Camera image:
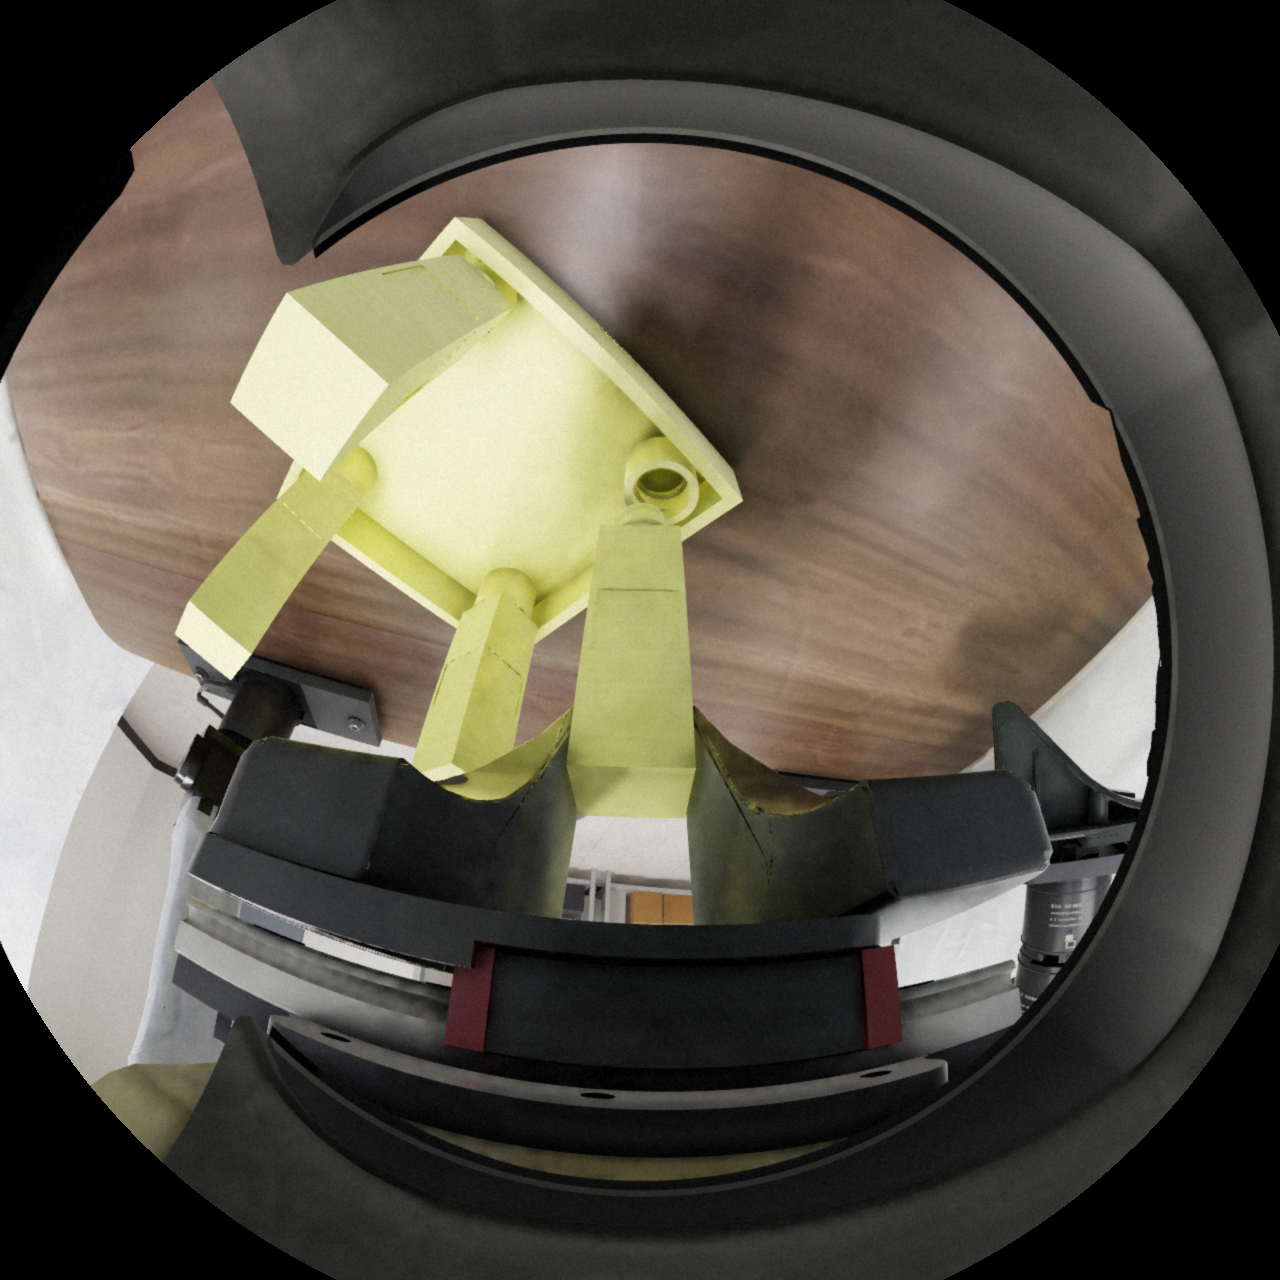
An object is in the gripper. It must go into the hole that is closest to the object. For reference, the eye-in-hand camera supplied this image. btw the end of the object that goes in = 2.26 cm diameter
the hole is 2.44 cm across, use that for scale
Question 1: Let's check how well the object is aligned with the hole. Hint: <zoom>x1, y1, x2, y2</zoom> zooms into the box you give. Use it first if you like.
<zoom>550, 380, 800, 630</zoom>
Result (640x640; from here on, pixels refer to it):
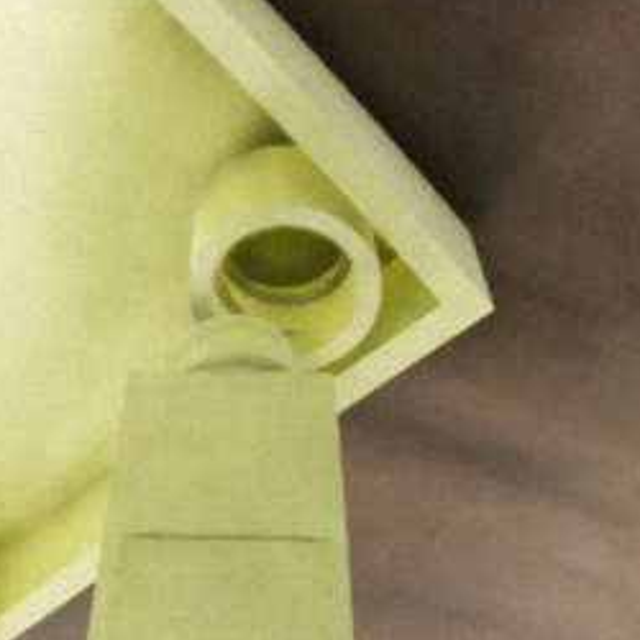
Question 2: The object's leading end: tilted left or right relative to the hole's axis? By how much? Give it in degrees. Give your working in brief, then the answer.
Leading end at (235, 363)
50 mm back along its center line: (227, 559)
If it were straight, that would be at (230, 559)
The difference has a component of 2.7 px left
At about 7.31 px/mm, that's 2.7 / 7.31 = 0.4 mm
Its tail end leans asin(0.4 / 50) = 0° that way
Answer: 0°
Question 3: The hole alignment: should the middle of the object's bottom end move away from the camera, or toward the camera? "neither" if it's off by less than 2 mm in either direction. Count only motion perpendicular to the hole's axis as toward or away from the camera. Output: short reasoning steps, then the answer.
Leading end at (235, 363), hole at (285, 292)
Gap along the axis ≈ 4.1 mm
Pushed straight in, it lands at (235, 350)
Its miss has a component of 58.2 px away from the camera
Scale that way ≈ 5.09 px/mm
Offset = 58.2 / 5.09 = 11.4 mm
Answer: Toward
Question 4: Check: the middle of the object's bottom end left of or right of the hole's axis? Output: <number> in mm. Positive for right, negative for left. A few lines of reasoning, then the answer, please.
Leading end at (235, 363), hole at (285, 292)
Gap along the axis ≈ 4.1 mm
Pushed straight in, it lands at (235, 350)
Its miss has a component of 50.2 px left
Scale that way ≈ 5.98 px/mm
Offset = 50.2 / 5.98 = 8.4 mm
Answer: -8.4
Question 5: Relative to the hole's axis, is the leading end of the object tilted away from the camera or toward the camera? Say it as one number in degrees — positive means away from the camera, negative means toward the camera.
0
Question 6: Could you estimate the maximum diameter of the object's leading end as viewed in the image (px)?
123
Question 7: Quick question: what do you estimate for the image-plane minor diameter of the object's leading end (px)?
102
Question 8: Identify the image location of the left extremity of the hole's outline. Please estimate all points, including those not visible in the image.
(209, 292)
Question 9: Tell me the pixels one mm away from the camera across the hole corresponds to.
5.2
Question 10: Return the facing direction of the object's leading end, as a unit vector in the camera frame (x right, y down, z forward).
[0.02, -0.72, 0.69]
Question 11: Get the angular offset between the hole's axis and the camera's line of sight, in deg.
29
